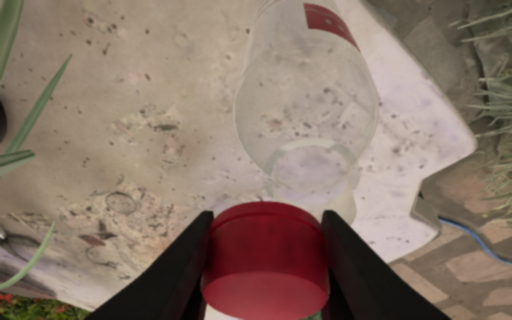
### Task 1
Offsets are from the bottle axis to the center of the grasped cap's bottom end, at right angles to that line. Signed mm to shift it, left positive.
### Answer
-14.1 mm

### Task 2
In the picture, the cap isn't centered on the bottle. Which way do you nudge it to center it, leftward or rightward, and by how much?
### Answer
Rightward, 14.1 mm

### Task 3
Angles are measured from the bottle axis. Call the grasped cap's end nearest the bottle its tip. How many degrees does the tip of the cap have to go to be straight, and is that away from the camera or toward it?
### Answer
4.2°, away from the camera

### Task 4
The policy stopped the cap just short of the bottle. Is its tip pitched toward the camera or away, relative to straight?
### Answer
Its tip is pitched toward the camera.

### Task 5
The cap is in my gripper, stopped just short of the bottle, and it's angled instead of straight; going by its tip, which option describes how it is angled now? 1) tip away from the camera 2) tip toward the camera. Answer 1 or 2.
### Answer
2

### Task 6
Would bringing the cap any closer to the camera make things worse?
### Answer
Yes

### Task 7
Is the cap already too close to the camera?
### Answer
Yes

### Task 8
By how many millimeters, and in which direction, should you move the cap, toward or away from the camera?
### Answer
1.6 mm away from the camera
